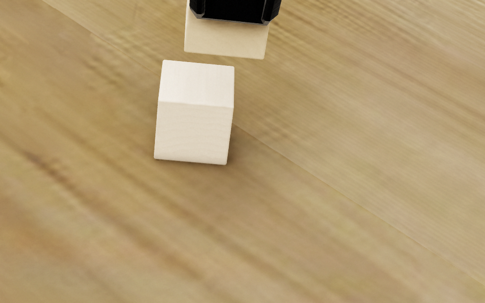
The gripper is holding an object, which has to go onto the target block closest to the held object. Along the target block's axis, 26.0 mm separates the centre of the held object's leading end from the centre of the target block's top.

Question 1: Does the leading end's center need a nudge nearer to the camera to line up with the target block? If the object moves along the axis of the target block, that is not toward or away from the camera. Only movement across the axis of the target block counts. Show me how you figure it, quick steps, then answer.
Leading end at (223, 35), target block at (197, 82)
Gap along the axis ≈ 26.0 mm
Pushed straight on, it lands at (216, 95)
Its miss has a component of 10.7 px nearer to the camera
Scale that way ≈ 1.48 px/mm
Offset = 10.7 / 1.48 = 7.2 mm
=> no
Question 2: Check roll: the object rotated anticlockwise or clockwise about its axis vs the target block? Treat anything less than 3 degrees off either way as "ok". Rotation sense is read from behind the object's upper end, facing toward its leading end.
ok
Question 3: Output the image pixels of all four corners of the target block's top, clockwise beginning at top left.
(162, 58), (234, 65), (234, 106), (157, 99)
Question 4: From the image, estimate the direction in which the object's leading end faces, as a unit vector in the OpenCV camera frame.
[-0.13, 0.78, 0.61]
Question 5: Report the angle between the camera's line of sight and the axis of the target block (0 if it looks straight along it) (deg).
56 degrees
